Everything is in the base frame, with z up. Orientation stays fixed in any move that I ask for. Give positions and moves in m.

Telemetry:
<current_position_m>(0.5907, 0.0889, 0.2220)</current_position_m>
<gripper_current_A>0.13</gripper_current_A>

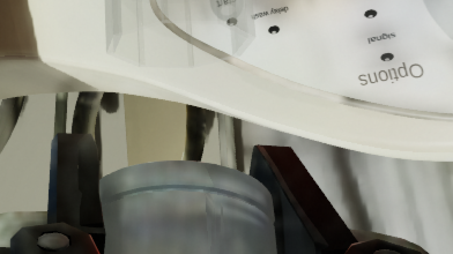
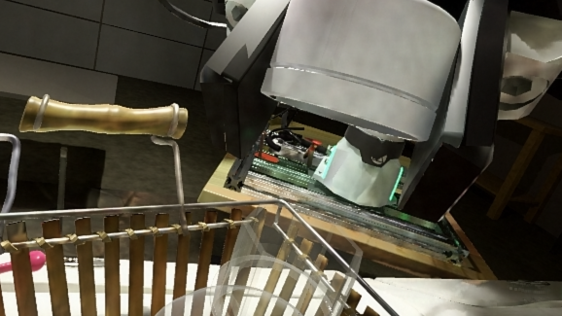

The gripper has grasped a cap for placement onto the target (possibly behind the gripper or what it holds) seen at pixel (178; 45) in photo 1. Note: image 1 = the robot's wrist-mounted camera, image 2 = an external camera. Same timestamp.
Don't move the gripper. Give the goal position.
(0.5907, 0.0889, 0.2220)

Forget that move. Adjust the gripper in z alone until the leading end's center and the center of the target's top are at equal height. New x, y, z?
(0.5907, 0.0889, 0.1948)
